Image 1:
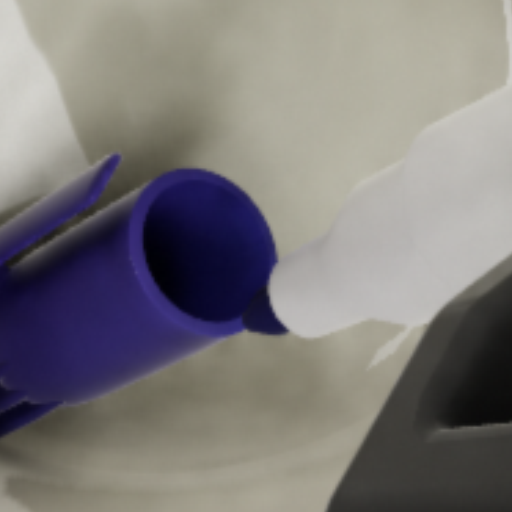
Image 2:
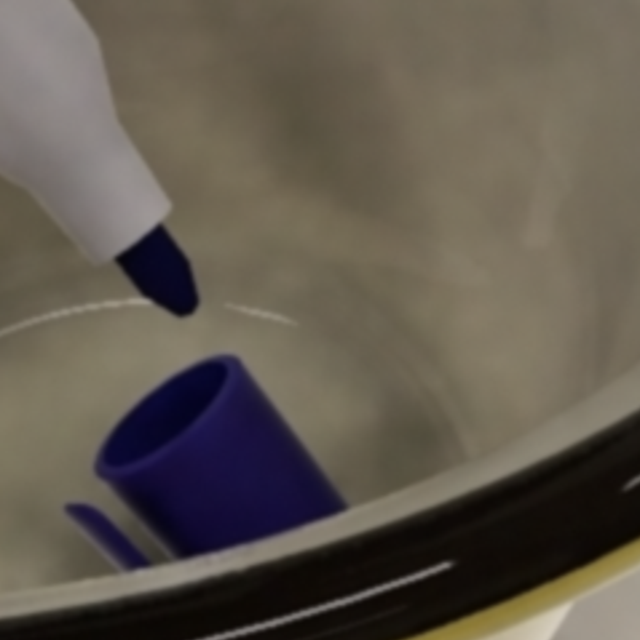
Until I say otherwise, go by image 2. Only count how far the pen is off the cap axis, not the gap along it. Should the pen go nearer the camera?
No
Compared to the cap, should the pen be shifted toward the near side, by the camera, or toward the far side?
Toward the far side, 5.8 mm.
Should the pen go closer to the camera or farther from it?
Farther
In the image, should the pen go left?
Yes
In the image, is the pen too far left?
No
